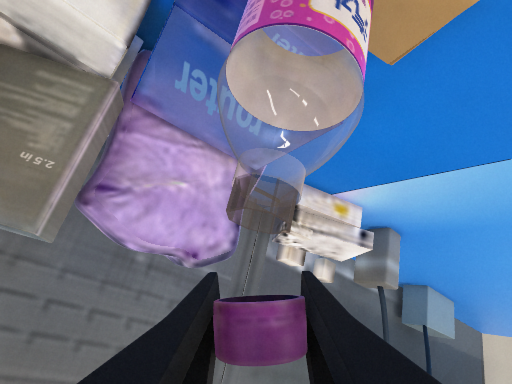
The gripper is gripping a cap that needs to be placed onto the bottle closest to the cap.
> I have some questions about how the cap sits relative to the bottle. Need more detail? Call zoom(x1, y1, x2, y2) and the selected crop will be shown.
zoom(120, 124, 380, 384)
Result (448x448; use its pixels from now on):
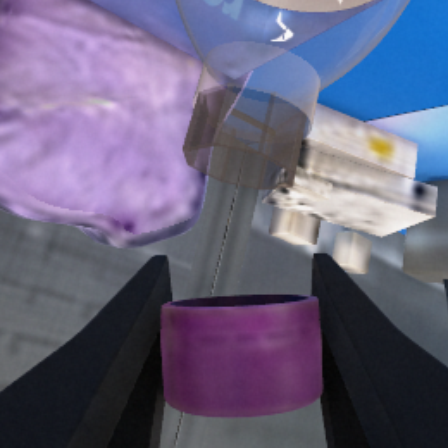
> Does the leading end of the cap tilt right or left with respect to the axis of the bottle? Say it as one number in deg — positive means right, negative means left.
-16
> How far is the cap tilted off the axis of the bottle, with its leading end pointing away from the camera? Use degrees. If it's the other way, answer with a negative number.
-10
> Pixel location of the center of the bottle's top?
(239, 168)
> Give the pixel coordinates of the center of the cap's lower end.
(239, 300)
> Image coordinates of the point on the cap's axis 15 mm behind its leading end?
(243, 385)
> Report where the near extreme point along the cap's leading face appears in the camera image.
(245, 307)
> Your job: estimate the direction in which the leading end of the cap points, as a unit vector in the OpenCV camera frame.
[-0.04, -0.97, 0.24]
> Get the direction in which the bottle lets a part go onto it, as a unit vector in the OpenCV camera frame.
[0.23, -0.89, 0.41]
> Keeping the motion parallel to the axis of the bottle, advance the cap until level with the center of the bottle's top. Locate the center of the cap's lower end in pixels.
(266, 179)
